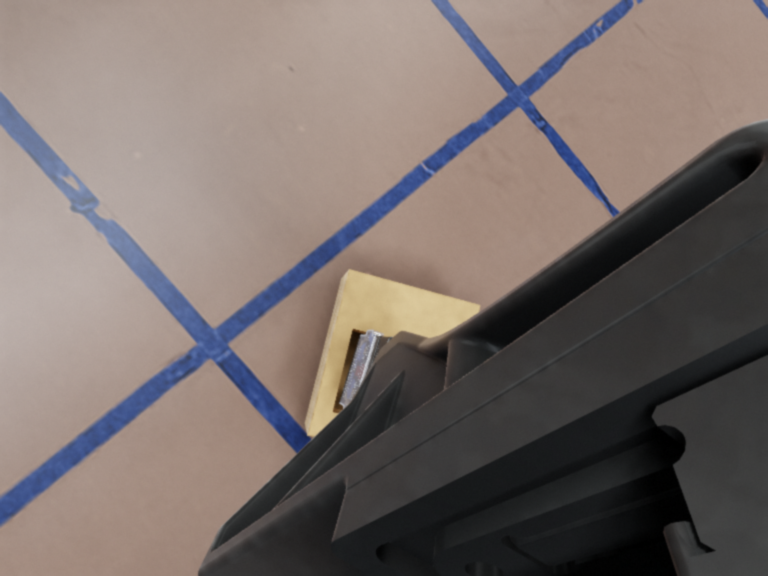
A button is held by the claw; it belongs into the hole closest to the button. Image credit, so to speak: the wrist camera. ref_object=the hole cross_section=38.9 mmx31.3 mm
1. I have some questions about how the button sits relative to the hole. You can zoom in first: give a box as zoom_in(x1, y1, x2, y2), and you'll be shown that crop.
zoom_in(300, 280, 460, 440)
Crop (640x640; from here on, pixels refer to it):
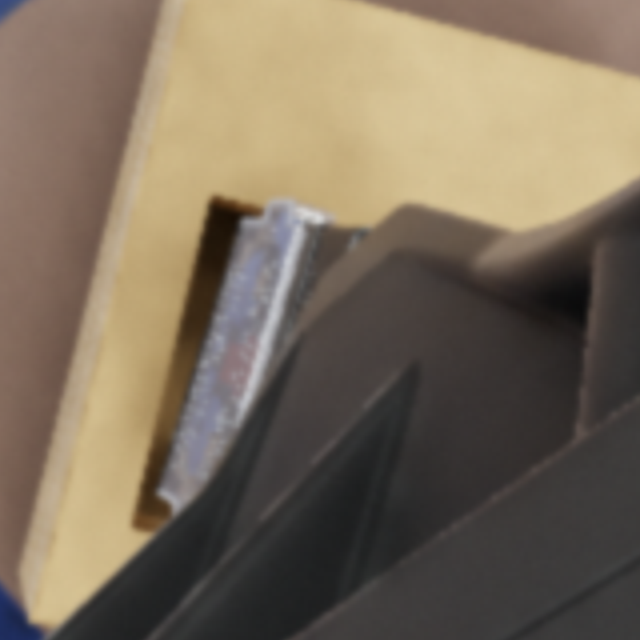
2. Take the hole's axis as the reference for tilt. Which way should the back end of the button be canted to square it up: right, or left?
It should be canted left.
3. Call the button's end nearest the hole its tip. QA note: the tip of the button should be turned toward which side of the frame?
Right
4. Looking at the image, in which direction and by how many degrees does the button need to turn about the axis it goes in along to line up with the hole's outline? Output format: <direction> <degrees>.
counterclockwise 3.9
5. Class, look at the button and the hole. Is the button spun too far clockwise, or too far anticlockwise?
clockwise
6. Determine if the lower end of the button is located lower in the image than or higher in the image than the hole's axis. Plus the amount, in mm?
Higher, 0.5 mm
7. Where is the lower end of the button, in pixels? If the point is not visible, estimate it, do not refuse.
x=311, y=386
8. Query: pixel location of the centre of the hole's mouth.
x=300, y=387
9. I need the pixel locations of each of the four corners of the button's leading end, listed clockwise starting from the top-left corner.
x=242, y=206, x=459, y=279, x=379, y=565, x=150, y=503
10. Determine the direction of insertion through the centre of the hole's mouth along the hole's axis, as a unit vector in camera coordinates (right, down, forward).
[-0.22, 0.13, 0.97]
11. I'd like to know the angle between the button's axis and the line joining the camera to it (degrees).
19.8°
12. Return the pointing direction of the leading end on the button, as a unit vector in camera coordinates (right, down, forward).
[-0.34, 0.10, 0.94]
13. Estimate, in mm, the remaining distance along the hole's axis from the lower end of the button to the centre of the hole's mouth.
Hard to tell when looking along the axis: probably 0 to 17 mm. A look from the side would settle it.
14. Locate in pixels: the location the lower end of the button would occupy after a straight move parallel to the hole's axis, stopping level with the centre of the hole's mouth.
x=301, y=383
